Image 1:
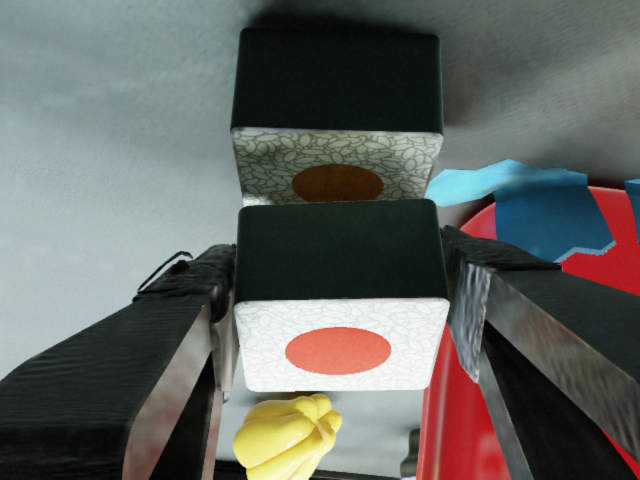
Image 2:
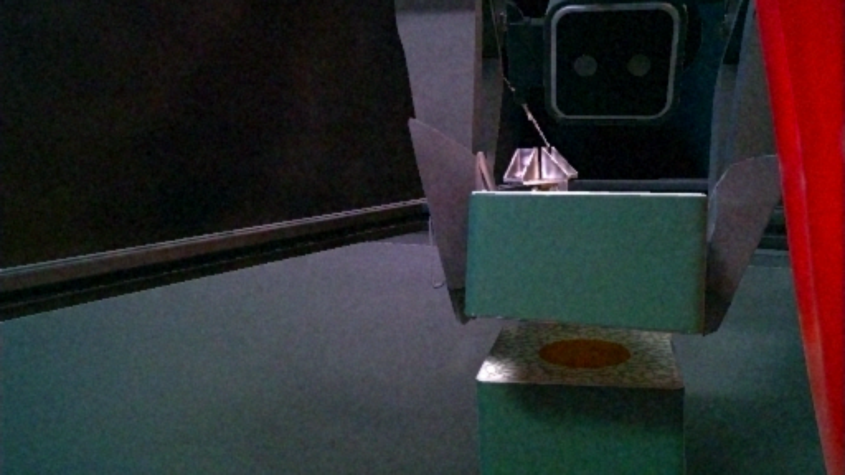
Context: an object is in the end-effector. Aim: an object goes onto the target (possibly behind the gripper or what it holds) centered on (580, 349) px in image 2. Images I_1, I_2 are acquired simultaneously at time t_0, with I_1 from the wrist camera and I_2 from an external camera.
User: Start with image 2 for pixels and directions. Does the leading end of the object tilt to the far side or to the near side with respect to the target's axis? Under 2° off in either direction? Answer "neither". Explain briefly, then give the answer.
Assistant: If it were straight, the object would be seen about 75° from end-on
It's seen about 86° from end-on
Its tail end leans 86 - 75 = 11° to the far side, so its leading end points to the near side
Final answer: near side
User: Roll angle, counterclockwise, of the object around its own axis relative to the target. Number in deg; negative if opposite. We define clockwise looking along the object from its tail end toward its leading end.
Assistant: 1
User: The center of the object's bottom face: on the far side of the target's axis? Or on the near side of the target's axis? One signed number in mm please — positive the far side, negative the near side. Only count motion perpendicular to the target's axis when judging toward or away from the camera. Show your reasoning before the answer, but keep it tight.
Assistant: Image 2: leading end at [580, 317], target at [580, 349]
Image 1: leading end at [334, 256], target at [333, 183]
Let g be the gap along the axis, d the offset away from image 2's camera, and s the offset to the right in image 2
s ≈ 0.2 mm
In image 2 it looks 5.7 mm out along the axis: 0.95 g + 0.3 d = 5.7
In image 1 it looks 14.6 mm out along the axis: 0.88 g - 0.48 d - 0.02 s = 14.6
Solving: g = 9.9 mm, d = -12.3 mm
Final answer: -12.3
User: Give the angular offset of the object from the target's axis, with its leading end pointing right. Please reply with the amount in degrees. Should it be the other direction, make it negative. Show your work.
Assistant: Leading end at [580, 317]
20 mm back along its center line: [586, 208]
If it were straight, that would be at [577, 208]
The difference has a component of 9.1 px right
At about 5.68 px/mm, that's 9.1 / 5.68 = 1.6 mm
Its tail end leans asin(1.6 / 20) = 5° that way, so its leading end points left
Final answer: -5
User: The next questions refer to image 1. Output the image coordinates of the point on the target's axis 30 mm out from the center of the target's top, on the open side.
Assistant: [328, 334]
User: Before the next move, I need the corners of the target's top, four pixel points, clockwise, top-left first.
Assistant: [227, 126], [446, 135], [417, 228], [244, 221]
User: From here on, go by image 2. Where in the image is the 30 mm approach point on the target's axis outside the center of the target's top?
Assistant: [576, 201]
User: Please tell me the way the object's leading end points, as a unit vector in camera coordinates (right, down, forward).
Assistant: [-0.06, 1.00, -0.02]
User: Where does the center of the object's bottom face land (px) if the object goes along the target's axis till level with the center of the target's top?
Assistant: [581, 369]
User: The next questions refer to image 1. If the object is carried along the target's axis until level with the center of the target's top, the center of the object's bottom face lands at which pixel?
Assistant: [335, 212]
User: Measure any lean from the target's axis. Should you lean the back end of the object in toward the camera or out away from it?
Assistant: away
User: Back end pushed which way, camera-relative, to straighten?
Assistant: Away from the camera.
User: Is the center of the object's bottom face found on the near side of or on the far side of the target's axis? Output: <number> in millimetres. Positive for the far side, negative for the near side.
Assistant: 12.5
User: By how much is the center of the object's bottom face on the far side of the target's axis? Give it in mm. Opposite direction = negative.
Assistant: 12.5
